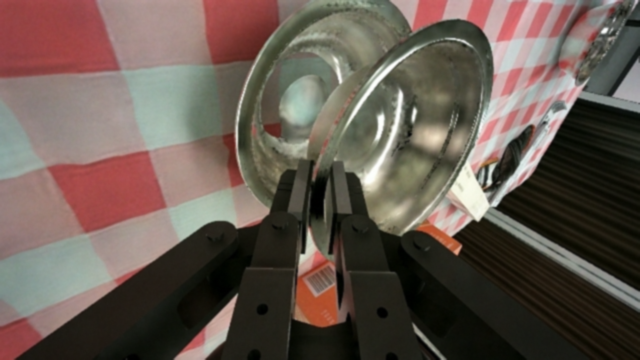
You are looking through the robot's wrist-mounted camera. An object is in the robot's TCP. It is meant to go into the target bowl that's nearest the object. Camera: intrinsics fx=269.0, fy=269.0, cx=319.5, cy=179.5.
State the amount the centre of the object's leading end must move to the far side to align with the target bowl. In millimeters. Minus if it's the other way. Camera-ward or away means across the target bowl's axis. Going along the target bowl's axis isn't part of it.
-14
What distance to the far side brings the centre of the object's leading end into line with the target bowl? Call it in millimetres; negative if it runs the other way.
-14
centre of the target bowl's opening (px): [343, 126]
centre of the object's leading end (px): [357, 134]
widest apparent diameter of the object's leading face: 117 px
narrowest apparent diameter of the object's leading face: 73 px
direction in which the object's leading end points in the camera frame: [-0.59, -0.48, 0.65]
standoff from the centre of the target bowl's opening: 2 mm
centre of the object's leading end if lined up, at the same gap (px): [344, 127]
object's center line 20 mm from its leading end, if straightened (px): [380, 147]
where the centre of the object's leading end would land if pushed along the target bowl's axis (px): [355, 133]
